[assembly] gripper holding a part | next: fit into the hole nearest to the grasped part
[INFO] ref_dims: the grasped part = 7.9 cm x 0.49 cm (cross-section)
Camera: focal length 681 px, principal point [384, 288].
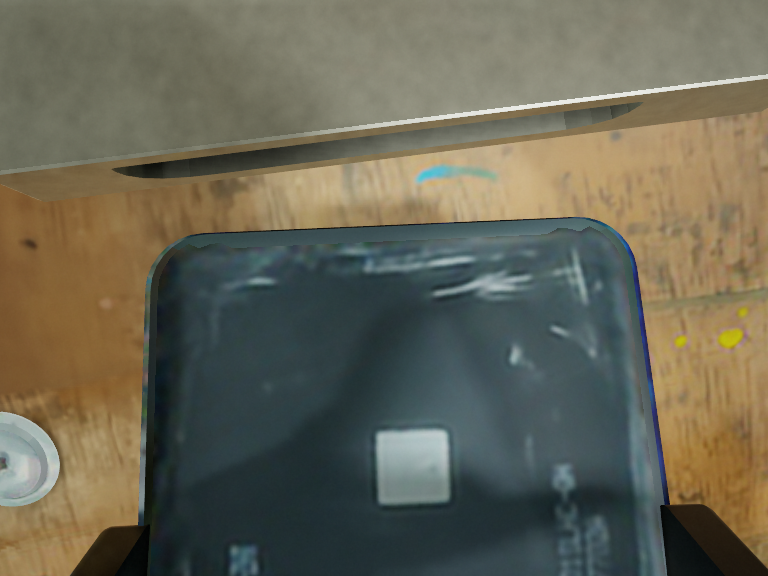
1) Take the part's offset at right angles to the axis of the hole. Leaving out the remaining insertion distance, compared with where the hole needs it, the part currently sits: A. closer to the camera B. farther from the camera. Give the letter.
B
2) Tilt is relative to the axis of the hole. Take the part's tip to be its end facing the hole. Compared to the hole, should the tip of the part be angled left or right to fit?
Left.
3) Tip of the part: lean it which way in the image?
Left
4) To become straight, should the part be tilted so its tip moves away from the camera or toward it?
It should be tilted so its tip moves toward the camera.
